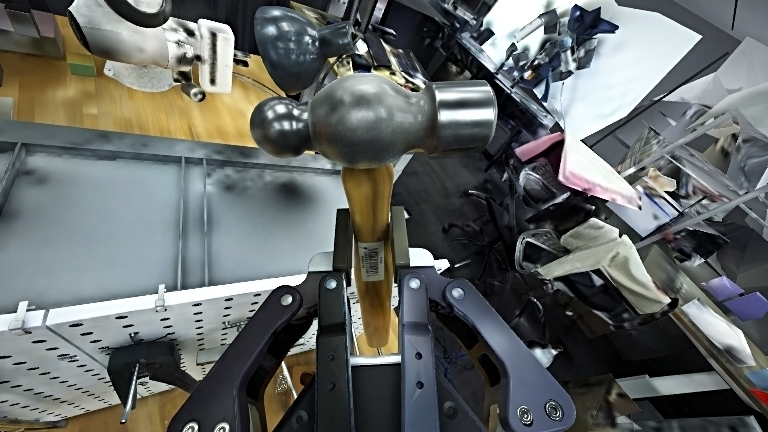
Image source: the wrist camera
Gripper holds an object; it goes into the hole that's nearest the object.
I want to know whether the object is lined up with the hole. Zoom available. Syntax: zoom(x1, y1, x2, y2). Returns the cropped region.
zoom(290, 232, 490, 432)
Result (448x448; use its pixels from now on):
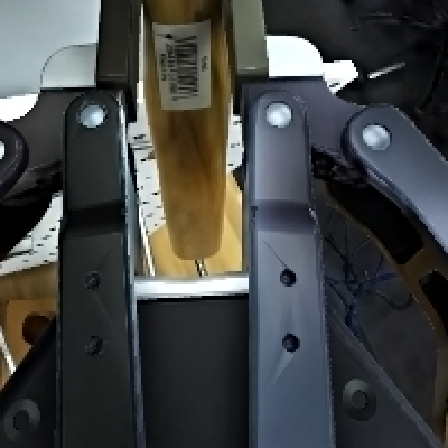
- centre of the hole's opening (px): (41, 327)
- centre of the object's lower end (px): (196, 239)
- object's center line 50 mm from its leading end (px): (194, 210)
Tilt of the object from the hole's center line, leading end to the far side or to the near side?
far side
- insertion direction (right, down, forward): [-0.44, 0.57, 0.69]
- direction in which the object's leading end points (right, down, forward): [0.00, 0.63, 0.78]
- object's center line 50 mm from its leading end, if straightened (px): (239, 212)
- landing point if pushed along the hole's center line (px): (47, 328)
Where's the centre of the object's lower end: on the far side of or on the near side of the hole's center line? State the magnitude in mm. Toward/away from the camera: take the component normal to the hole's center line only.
far side, 4.3 mm
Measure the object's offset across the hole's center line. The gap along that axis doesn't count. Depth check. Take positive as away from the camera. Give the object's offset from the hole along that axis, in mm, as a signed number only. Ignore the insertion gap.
+4.3
